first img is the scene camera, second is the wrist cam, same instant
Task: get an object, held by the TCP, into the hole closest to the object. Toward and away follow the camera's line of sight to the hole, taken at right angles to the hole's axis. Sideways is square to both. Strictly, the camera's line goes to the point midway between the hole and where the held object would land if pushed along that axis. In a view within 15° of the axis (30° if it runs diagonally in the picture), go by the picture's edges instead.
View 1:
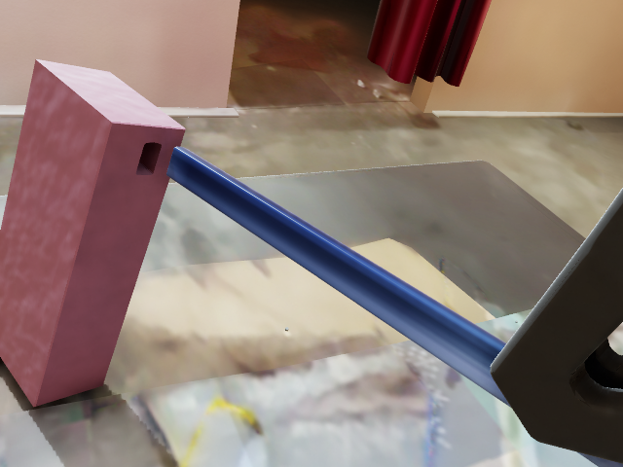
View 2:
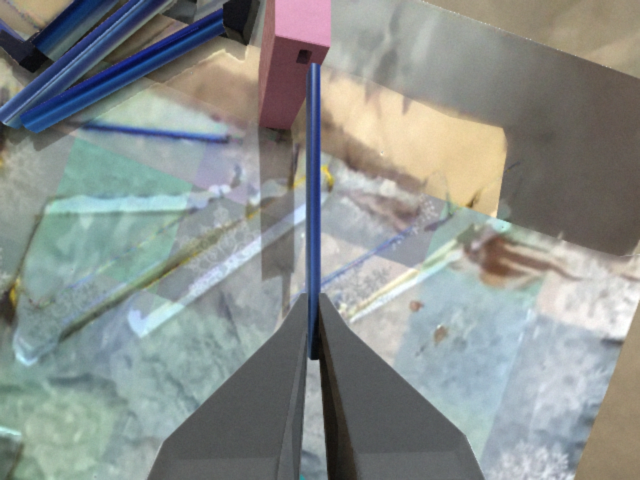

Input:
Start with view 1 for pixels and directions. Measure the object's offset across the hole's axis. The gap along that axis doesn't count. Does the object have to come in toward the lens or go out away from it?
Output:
in
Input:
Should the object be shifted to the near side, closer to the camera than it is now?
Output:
Yes
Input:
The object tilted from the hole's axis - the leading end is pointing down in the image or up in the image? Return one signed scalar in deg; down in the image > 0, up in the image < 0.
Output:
4
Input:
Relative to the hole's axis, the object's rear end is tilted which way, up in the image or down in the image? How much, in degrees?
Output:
up, 4 deg
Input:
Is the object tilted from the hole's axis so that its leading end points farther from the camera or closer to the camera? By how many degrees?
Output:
farther, 4 deg
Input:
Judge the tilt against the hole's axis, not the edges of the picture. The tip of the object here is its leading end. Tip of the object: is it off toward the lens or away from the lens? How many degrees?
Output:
Away from the lens, 4°
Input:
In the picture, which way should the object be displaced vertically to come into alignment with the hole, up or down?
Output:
Down
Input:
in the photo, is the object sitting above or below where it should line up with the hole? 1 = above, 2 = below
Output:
1
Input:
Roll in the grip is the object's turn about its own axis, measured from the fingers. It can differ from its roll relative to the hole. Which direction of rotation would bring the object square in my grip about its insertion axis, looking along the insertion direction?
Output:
Counterclockwise
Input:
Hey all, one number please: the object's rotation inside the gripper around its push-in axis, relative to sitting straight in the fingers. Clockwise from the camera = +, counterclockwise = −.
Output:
18°
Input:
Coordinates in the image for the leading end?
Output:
[176, 161]
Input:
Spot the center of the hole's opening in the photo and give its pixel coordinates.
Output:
[148, 158]
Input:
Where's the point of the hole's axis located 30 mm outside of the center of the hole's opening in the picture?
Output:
[213, 213]
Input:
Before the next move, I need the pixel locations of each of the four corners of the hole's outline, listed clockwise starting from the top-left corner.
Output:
[145, 141], [162, 143], [152, 175], [135, 174]
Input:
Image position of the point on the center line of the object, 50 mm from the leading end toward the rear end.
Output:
[301, 241]
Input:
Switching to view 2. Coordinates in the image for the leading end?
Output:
[313, 69]
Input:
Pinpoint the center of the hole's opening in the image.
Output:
[304, 57]
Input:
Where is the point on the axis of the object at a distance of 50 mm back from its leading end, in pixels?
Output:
[313, 176]
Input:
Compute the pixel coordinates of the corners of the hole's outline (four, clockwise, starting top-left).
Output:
[300, 48], [312, 51], [307, 64], [295, 62]
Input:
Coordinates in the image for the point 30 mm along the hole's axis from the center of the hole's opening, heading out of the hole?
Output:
[303, 122]
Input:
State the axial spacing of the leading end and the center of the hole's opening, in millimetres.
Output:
6.8 mm
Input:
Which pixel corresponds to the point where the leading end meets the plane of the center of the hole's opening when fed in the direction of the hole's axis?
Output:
[313, 54]
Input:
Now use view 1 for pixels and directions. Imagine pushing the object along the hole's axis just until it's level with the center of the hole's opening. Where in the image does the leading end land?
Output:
[162, 150]
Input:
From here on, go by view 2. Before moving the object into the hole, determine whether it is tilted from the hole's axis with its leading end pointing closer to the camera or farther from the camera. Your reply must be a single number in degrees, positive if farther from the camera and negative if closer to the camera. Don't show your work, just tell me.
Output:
6
